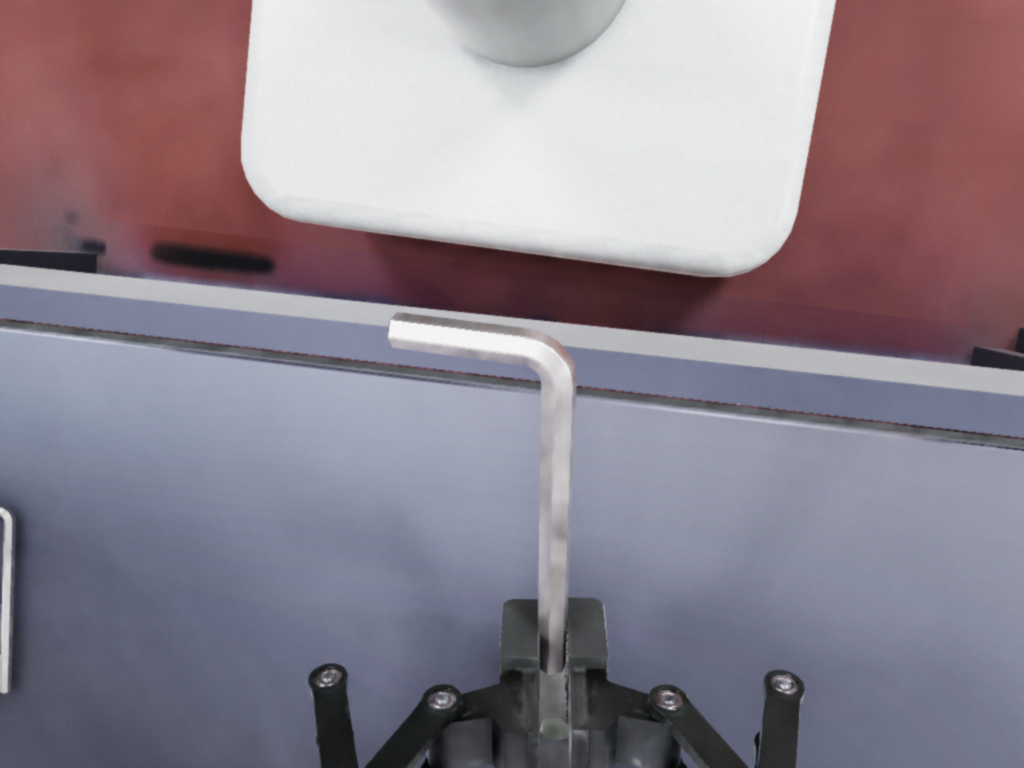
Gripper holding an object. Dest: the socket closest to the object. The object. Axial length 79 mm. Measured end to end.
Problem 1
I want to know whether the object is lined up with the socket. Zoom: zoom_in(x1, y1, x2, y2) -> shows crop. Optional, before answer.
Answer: zoom_in(350, 428, 690, 768)
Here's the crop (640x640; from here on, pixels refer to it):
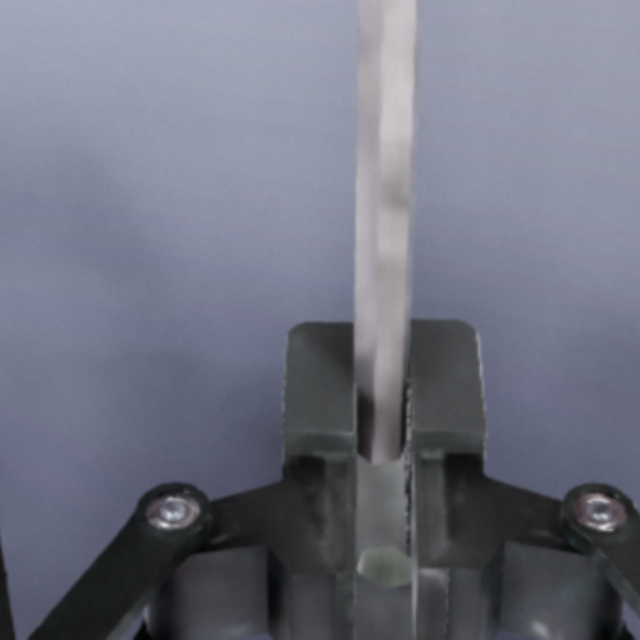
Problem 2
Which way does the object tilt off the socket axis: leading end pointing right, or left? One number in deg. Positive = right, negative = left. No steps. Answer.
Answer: 3
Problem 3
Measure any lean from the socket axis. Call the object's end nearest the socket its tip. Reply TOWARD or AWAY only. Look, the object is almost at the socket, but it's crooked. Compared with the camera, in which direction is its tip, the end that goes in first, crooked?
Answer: AWAY
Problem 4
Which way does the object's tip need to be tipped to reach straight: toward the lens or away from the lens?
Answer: Toward the lens, by 12°.
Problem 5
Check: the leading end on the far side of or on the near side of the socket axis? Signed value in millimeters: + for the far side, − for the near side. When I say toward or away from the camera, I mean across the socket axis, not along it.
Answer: -4.8
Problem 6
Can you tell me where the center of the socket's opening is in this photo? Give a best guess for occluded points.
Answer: (386, 566)
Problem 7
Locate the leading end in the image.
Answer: (379, 445)
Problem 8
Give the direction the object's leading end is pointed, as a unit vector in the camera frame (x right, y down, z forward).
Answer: [0.01, 0.85, 0.53]
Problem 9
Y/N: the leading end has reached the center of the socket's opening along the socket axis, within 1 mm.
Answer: no
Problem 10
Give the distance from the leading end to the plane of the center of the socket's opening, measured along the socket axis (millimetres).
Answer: 21.3 mm
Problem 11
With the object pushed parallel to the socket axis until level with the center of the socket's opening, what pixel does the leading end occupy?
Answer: (363, 593)
